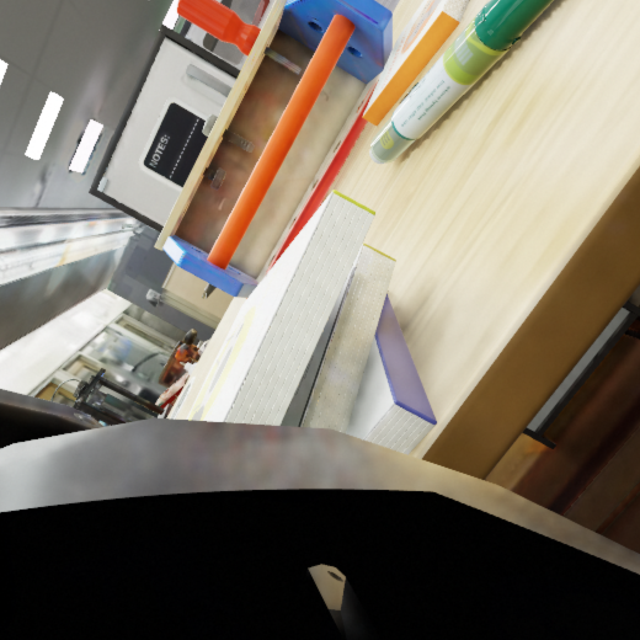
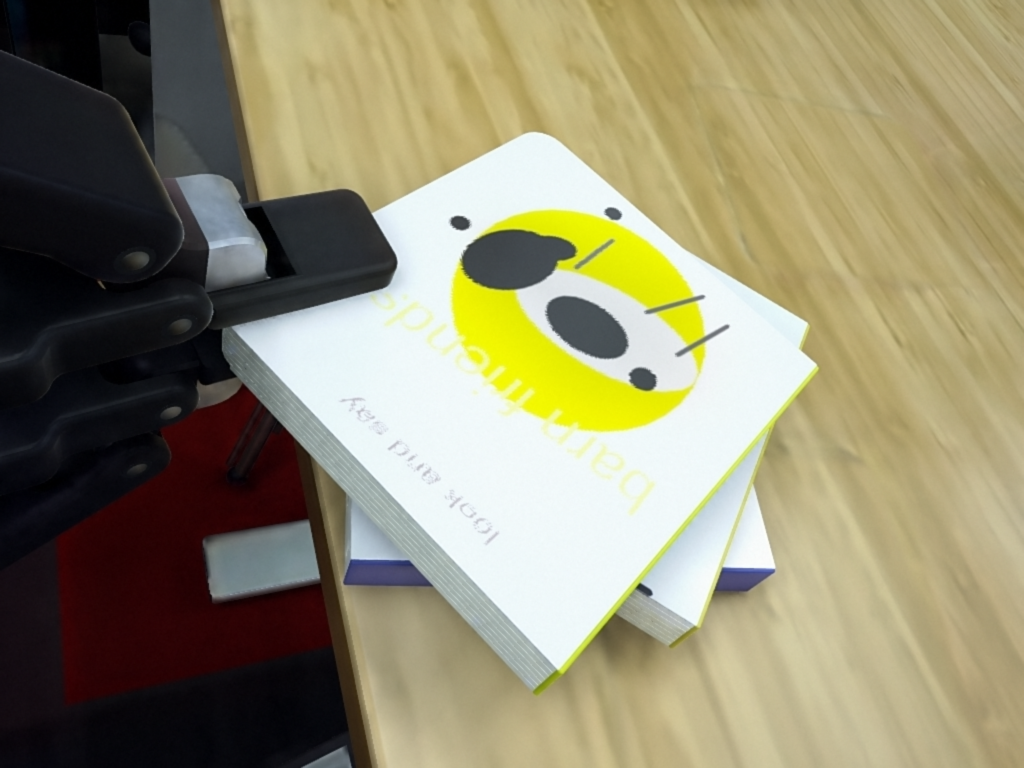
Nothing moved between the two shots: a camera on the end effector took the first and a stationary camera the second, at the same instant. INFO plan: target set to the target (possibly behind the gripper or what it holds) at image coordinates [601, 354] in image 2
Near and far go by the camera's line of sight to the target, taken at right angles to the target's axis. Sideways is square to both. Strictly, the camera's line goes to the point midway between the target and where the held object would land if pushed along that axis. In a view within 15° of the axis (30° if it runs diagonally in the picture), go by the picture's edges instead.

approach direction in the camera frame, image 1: [0.88, 0.46, 0.12]
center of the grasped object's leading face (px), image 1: (260, 391)
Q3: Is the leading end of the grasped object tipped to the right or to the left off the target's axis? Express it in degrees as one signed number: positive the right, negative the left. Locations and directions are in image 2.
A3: 0
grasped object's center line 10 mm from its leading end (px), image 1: (233, 377)
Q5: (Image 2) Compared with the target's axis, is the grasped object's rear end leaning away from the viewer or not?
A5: yes
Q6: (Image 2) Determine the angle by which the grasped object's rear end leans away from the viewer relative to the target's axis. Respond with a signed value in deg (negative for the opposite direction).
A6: 2
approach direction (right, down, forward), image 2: [-0.29, 0.54, 0.79]
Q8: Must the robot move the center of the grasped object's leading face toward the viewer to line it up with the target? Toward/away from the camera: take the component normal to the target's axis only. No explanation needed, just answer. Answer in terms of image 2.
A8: no
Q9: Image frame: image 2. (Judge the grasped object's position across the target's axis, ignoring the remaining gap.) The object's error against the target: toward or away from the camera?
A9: Toward
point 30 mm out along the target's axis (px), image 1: (194, 362)
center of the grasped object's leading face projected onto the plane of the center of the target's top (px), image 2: (516, 398)
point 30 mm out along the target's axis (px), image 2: (654, 274)
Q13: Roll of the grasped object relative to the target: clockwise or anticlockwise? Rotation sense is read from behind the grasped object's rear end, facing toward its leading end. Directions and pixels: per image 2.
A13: clockwise
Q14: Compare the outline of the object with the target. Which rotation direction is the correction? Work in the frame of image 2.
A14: Counterclockwise
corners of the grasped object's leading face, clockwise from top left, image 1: (270, 319), (380, 213), (241, 529), (181, 508)
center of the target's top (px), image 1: (264, 399)
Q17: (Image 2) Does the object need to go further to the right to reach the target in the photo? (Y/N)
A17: Y
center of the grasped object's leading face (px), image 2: (527, 378)
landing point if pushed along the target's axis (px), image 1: (282, 402)
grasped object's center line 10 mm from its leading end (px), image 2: (542, 351)
